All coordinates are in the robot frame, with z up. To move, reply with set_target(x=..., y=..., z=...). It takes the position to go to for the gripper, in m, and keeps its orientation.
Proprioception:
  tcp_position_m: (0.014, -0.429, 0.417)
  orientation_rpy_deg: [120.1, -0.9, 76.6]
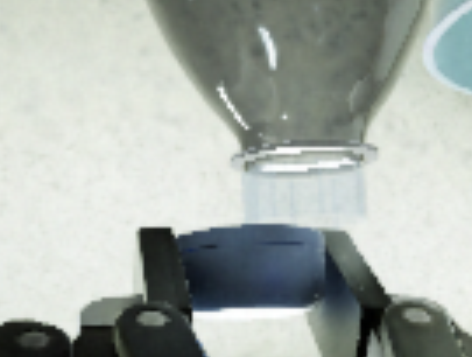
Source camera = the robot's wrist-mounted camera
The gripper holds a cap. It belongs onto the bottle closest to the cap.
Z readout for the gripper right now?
0.417

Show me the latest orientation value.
[120.1, -0.9, 76.6]
